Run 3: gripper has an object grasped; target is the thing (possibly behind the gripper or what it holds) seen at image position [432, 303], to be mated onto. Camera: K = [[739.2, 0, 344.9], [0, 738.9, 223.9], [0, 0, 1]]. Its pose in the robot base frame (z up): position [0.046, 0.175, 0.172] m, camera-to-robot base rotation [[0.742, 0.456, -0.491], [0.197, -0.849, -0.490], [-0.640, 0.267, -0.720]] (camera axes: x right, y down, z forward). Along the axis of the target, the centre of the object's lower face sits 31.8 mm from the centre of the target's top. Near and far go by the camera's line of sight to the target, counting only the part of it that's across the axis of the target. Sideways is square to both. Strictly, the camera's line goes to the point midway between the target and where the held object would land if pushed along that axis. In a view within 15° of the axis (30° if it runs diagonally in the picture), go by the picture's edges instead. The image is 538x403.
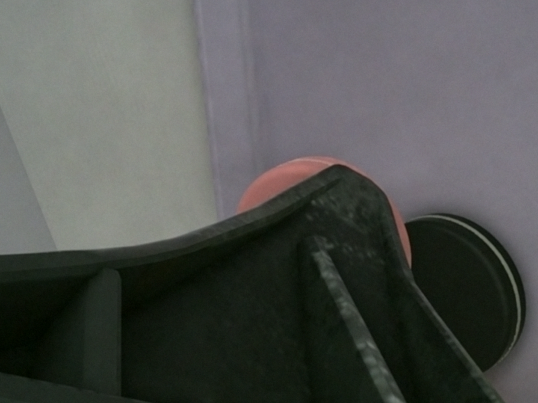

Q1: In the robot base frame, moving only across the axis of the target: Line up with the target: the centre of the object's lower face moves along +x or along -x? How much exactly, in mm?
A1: +x, 15.6 mm
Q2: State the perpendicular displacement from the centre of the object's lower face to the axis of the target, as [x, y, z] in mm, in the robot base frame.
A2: [15.6, -22.0, 0.0]
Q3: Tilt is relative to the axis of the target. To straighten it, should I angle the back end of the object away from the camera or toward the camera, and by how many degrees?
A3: Away from the camera, 7 degrees
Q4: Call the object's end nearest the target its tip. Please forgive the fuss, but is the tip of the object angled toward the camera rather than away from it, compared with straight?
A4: No
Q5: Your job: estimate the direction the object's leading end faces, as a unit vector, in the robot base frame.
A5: [-0.16, -0.03, -0.99]
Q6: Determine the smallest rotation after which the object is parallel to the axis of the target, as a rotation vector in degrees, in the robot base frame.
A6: [2, -9, 0]
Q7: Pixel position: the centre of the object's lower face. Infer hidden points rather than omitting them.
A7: (331, 243)
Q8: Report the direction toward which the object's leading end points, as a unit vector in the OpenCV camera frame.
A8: [0.50, -0.31, 0.81]
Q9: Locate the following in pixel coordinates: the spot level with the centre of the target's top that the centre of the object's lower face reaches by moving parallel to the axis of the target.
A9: (407, 210)
